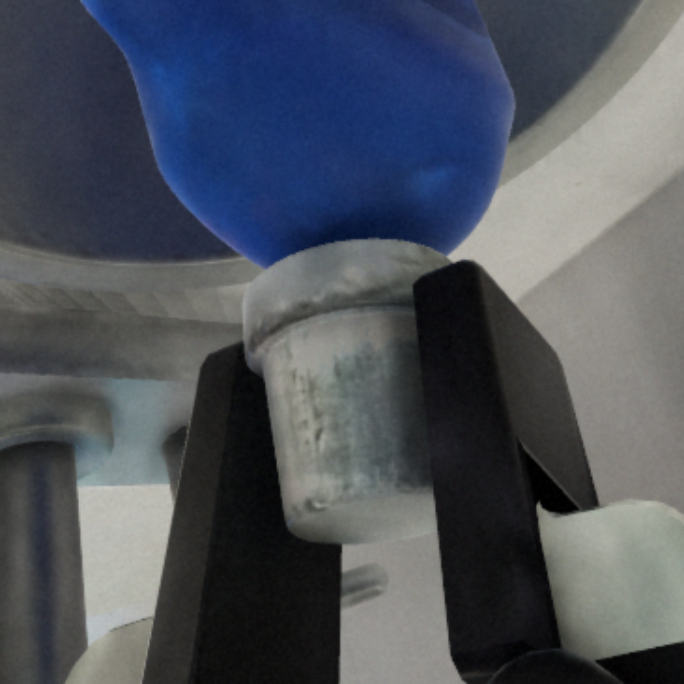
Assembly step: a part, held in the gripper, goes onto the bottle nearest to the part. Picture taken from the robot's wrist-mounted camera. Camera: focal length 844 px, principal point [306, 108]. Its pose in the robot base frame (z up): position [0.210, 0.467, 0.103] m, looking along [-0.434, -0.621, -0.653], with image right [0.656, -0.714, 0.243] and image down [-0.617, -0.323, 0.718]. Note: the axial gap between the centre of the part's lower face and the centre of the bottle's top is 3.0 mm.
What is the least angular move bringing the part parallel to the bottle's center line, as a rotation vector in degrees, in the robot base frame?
[5, 8, 0]

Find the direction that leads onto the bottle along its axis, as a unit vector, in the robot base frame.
[0.00, 0.00, -1.00]

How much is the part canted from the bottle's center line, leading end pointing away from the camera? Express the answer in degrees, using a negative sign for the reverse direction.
-0.5

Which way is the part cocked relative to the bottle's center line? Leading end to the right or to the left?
right

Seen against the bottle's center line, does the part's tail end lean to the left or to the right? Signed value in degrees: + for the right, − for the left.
-9.1

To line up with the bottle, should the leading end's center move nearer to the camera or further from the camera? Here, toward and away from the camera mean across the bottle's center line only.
nearer

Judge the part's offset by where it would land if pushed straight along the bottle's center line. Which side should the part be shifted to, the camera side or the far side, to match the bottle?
The camera side, 1.7 mm.
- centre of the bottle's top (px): [372, 255]
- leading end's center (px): [352, 294]
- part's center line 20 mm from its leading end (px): [376, 474]
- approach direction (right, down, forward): [-0.24, -0.72, 0.65]
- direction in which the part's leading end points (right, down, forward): [-0.09, -0.76, 0.64]
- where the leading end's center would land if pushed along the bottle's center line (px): [345, 272]
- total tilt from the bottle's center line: 9.1°
